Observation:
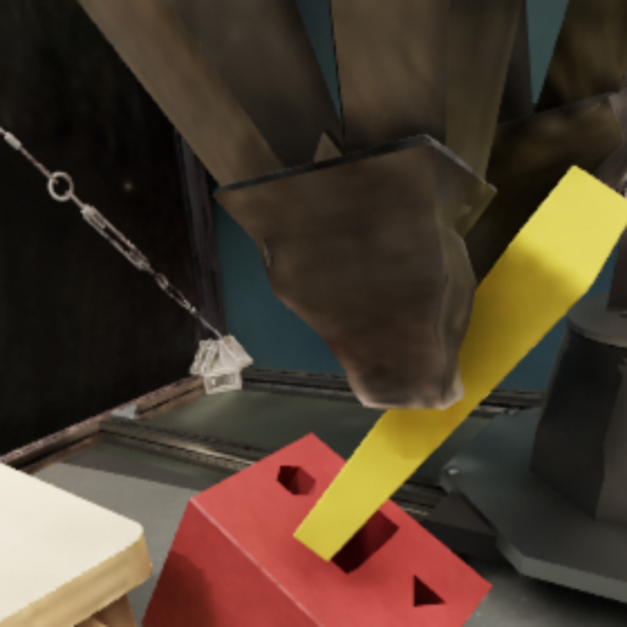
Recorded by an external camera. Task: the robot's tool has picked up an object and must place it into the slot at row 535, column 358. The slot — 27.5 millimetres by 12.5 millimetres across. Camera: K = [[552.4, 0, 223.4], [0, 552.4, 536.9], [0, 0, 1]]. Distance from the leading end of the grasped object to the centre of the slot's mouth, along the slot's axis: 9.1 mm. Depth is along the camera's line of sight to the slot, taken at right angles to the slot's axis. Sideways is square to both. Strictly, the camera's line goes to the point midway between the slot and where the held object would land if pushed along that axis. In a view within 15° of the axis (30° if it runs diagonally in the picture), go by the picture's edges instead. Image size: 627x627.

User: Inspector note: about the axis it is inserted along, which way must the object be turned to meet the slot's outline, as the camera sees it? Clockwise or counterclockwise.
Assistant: clockwise
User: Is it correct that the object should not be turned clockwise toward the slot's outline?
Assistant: No
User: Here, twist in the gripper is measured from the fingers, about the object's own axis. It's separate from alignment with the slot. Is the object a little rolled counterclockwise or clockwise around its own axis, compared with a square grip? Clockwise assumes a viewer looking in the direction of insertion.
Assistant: counterclockwise
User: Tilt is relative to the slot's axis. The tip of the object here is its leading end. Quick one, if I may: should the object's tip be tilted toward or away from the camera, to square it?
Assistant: Toward
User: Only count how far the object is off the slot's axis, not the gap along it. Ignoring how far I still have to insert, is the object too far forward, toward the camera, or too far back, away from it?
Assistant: It's too far forward.
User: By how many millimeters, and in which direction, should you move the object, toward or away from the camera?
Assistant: 10.3 mm away from the camera
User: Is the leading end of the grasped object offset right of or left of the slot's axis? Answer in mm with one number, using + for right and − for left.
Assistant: -7.4
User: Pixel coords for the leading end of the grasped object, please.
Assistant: (334, 515)
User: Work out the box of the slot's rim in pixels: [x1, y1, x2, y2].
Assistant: [310, 499, 401, 576]
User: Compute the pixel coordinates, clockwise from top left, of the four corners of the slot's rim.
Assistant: (310, 541), (366, 499), (401, 529), (348, 576)
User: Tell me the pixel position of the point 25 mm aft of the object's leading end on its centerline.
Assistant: (384, 455)
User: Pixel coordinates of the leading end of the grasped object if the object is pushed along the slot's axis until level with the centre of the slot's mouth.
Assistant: (318, 539)
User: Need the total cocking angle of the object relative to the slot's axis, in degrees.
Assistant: 13.2
